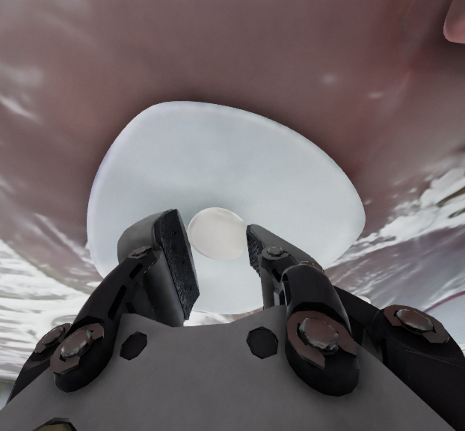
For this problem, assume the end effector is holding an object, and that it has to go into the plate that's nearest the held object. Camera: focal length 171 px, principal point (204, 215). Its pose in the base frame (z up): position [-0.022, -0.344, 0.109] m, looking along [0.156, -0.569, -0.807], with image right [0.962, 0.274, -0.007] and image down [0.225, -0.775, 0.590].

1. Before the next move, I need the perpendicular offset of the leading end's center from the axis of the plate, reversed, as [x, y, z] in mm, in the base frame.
[6.7, -27.2, 0.0]
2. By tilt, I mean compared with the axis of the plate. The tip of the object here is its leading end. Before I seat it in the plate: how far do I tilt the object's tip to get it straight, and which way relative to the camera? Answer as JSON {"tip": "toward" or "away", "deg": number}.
{"tip": "toward", "deg": 2.1}
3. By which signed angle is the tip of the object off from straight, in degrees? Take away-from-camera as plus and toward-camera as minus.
+2.1°
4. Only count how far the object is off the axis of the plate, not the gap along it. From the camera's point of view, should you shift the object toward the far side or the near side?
The far side
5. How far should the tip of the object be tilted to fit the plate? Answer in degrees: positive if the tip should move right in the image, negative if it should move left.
-5.0°
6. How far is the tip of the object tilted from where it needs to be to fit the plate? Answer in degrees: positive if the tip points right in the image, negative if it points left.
+5.0°
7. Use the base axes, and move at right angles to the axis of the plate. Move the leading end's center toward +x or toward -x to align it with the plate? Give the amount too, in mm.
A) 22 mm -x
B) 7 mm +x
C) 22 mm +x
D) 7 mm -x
B
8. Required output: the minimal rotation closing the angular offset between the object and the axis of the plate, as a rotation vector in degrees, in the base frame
[0, 5, 0]
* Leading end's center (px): (218, 233)
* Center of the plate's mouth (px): (215, 253)
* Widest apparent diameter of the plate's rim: 245 px
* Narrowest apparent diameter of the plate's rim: 176 px
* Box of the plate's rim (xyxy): [96, 130, 342, 308]
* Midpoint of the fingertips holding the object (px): (218, 237)
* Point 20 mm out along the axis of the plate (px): (216, 275)
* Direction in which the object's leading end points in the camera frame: [0.10, -0.56, 0.82]
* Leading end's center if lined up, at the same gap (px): (215, 261)
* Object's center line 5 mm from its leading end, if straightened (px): (219, 238)
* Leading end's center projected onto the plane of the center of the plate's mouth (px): (218, 226)
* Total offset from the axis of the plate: 28 mm
